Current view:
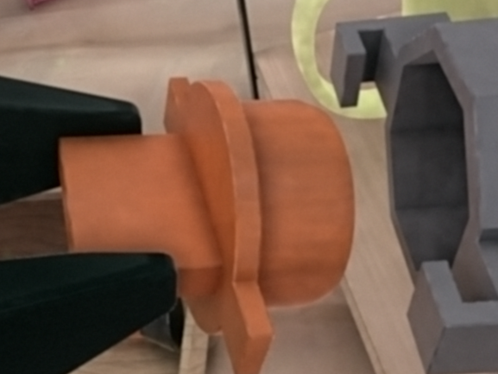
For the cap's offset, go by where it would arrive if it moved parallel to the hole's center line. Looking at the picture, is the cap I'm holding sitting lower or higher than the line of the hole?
lower
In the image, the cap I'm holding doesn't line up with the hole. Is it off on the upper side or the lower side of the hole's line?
lower
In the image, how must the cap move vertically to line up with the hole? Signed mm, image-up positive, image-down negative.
+4.6 mm
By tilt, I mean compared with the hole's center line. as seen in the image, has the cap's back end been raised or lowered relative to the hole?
it's been raised.
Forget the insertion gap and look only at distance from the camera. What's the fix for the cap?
Move it toward the camera.
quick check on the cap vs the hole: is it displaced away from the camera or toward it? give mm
away from the camera, 1.3 mm
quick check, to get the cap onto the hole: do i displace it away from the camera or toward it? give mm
toward the camera, 1.3 mm
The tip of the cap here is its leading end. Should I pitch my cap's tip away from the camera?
No.
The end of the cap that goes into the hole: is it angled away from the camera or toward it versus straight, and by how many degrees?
Away from the camera, 13°
